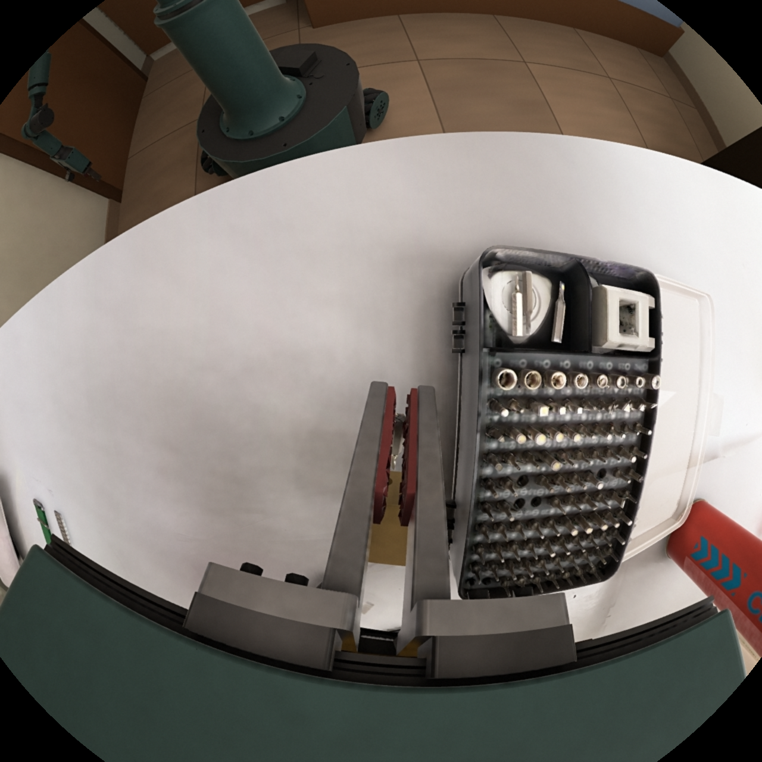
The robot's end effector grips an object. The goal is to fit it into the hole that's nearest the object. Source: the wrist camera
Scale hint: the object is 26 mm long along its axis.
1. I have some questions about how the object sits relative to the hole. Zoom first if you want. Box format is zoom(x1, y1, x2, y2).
zoom(330, 380, 450, 500)
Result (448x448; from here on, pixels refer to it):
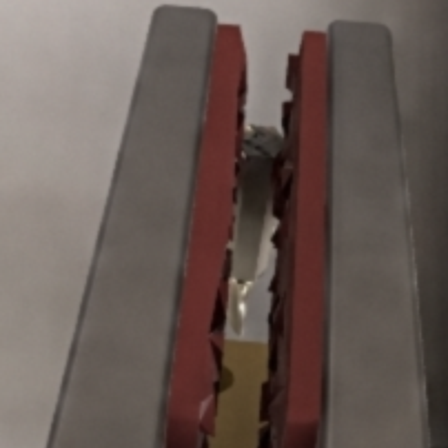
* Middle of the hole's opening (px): (209, 378)
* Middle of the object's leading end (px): (234, 326)
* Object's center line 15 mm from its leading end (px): (249, 225)
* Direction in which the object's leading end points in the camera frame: [-0.07, 0.81, 0.58]
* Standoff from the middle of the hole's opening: 5.4 mm
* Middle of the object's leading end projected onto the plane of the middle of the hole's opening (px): (232, 366)
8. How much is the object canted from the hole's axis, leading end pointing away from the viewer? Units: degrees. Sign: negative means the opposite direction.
14
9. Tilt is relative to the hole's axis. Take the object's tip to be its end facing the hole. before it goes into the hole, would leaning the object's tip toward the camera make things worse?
no
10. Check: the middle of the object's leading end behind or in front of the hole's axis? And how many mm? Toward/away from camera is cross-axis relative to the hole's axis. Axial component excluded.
2.1 mm behind
